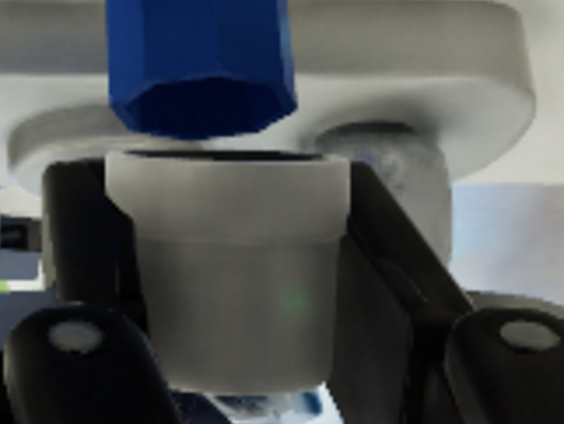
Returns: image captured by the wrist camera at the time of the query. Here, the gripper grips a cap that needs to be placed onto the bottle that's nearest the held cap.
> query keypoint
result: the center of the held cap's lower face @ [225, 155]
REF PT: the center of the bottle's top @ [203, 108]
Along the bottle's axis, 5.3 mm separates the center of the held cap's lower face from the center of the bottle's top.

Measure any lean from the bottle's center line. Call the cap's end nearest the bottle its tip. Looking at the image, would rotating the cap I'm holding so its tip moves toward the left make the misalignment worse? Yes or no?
No
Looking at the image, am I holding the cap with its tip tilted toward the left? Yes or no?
No
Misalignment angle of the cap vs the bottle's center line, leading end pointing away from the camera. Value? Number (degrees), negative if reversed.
-23
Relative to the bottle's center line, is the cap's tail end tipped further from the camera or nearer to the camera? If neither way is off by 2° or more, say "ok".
Further
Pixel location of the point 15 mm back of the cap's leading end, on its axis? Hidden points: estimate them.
[225, 298]
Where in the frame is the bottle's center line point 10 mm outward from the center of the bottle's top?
[210, 197]
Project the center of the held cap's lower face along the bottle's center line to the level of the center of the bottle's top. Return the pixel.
[222, 108]
